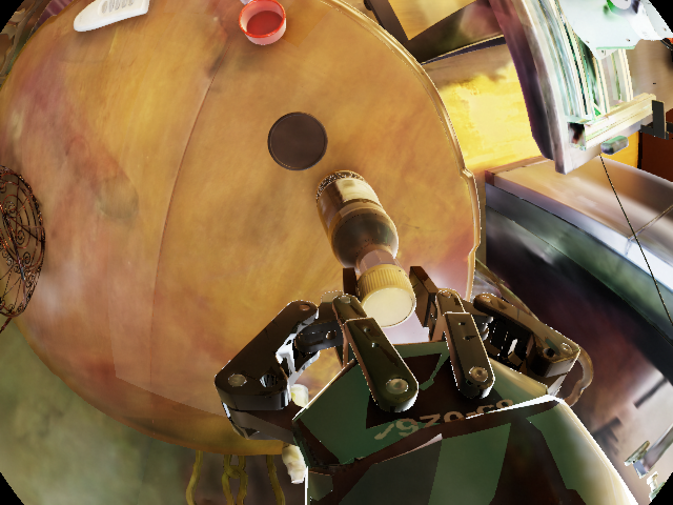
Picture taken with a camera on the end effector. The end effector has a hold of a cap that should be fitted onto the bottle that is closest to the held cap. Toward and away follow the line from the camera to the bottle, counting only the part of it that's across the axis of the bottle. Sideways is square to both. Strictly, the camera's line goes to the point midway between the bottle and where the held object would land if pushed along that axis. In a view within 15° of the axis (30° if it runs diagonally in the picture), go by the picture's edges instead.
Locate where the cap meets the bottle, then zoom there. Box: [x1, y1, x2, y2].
[310, 240, 420, 350]
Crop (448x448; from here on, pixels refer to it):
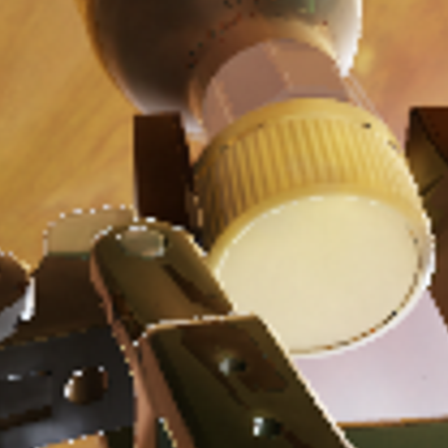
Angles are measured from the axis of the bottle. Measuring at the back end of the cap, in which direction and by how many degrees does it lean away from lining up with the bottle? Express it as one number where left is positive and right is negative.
+7°
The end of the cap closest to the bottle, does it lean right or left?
It leans right.
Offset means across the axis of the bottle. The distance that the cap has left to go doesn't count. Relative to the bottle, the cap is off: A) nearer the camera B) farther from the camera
A
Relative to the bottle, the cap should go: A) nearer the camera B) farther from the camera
B
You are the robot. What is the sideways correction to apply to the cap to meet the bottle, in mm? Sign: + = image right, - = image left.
+3 mm
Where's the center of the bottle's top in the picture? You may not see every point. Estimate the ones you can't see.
(306, 160)
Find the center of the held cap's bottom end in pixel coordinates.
(297, 192)
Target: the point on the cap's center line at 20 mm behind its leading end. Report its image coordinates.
(319, 282)
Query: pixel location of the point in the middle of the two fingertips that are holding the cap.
(289, 168)
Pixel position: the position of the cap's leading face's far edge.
(333, 266)
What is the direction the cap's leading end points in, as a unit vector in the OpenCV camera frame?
[-0.02, -0.51, 0.86]
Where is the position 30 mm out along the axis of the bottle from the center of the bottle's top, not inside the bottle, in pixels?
(365, 278)
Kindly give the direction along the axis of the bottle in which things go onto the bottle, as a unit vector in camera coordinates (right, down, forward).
[-0.12, -0.45, 0.88]
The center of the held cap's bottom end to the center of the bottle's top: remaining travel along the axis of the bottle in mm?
9 mm
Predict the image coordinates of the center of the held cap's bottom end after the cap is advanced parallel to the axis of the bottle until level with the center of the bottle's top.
(281, 159)
